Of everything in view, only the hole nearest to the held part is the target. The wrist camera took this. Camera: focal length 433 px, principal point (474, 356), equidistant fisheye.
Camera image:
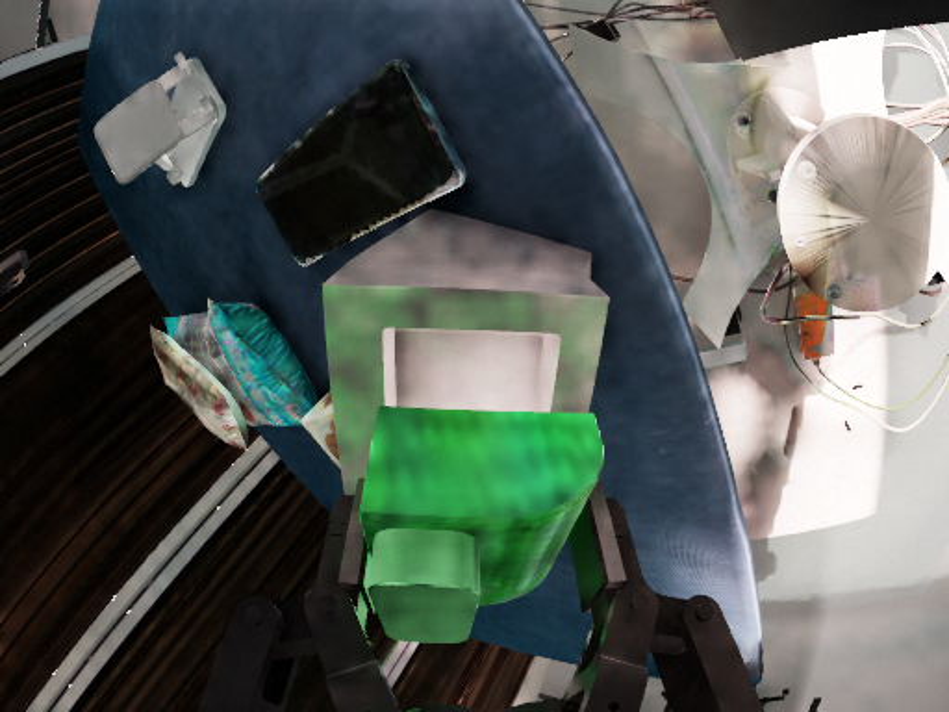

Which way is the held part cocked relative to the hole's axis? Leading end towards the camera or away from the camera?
Towards

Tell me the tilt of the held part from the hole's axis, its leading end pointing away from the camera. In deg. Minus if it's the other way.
-15

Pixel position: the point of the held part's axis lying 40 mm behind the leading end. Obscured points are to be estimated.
(482, 591)

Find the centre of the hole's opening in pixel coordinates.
(468, 415)

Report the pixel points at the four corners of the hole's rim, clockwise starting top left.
(382, 326), (562, 333), (537, 484), (389, 480)

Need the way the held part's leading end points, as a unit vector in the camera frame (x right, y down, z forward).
[-0.02, -0.63, 0.77]

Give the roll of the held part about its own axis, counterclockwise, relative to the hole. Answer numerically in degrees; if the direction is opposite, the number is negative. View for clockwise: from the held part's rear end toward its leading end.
-1

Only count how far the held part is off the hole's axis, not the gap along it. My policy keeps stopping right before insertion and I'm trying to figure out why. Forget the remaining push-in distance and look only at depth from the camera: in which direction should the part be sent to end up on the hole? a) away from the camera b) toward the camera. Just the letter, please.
b

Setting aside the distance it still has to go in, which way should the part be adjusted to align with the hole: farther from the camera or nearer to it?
Nearer

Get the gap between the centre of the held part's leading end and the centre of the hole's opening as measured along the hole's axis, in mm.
33.0 mm

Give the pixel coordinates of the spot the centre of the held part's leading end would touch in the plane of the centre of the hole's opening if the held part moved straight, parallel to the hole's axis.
(475, 423)

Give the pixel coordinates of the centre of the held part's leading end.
(479, 477)

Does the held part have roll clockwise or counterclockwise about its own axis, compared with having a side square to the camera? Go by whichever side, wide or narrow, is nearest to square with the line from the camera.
Clockwise
